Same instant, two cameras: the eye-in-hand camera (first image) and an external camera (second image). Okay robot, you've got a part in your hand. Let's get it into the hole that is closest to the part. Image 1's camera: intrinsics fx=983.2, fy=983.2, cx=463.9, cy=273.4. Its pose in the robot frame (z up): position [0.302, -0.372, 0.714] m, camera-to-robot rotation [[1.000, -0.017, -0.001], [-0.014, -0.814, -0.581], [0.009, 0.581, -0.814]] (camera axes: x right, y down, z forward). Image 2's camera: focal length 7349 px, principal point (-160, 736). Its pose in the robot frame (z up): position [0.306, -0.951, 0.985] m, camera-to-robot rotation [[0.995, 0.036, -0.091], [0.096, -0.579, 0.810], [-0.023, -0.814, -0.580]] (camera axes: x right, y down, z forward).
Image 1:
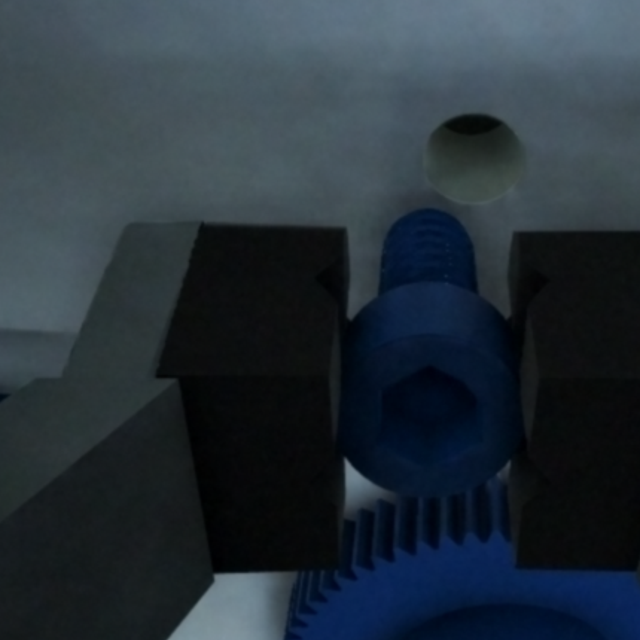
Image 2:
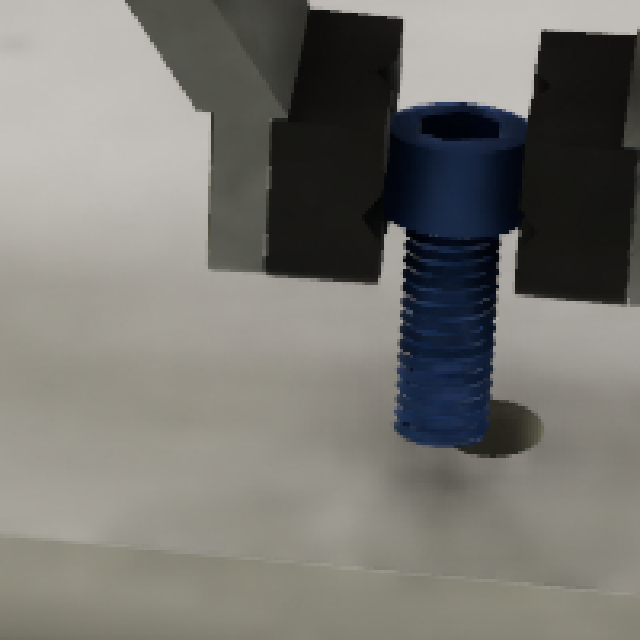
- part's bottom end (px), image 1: (428, 251)
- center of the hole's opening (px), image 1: (473, 161)
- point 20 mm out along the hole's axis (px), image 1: (478, 295)
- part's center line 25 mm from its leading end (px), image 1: (429, 397)
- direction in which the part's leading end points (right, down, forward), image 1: [-0.04, -0.41, 0.91]
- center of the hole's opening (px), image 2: (490, 427)
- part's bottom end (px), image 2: (440, 431)
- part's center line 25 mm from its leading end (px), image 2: (458, 156)
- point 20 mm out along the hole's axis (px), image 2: (497, 229)
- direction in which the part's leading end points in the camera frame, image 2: [-0.03, 0.91, 0.42]
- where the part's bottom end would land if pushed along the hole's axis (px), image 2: (439, 469)
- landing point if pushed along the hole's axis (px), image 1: (429, 227)

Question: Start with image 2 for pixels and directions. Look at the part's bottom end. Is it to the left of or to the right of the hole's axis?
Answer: left

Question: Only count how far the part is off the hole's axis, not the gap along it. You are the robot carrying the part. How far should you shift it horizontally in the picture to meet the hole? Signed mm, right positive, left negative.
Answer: +4.3 mm

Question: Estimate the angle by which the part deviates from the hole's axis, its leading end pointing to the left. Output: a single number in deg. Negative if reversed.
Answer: 2

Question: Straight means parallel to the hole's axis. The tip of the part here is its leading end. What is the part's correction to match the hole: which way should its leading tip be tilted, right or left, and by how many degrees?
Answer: Right, 2 degrees

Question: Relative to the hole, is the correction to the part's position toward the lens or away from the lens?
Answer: Away from the lens

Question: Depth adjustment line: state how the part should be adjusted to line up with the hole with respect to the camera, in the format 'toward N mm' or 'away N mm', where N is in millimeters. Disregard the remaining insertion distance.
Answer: away 6.9 mm

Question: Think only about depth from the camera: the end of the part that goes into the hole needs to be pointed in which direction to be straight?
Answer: Away from the camera

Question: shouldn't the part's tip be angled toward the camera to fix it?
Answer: no
